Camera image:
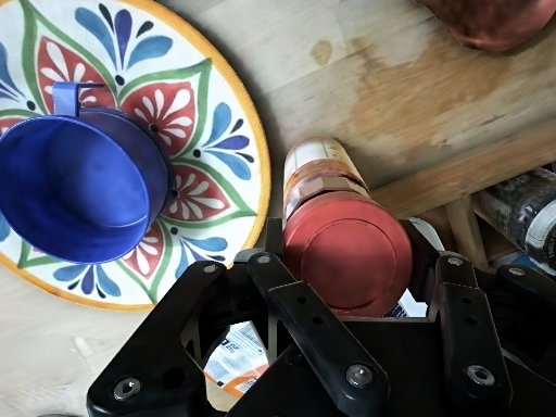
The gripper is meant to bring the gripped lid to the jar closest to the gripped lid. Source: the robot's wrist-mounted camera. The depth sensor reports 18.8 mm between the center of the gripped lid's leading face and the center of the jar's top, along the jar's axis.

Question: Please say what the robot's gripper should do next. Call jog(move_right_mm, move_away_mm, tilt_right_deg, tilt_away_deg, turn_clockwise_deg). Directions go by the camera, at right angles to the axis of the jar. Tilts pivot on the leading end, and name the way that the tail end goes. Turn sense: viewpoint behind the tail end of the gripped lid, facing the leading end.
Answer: jog(0.0, -0.8, -5, 13, 0)
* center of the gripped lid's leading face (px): [339, 251]
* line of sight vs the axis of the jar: 29 degrees
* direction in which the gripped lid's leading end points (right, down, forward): [-0.01, -0.17, 0.99]
